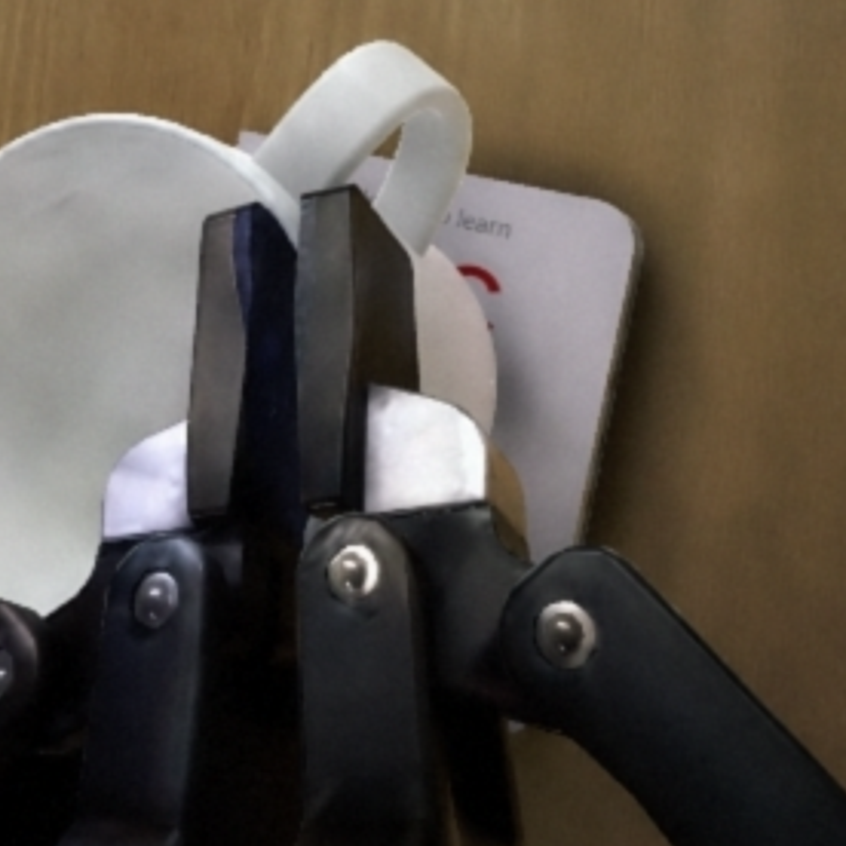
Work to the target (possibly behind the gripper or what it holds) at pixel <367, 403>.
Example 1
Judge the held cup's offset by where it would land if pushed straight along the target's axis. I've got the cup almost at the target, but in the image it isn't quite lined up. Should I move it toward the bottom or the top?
bottom

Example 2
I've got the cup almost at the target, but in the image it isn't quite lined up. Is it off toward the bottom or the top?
top
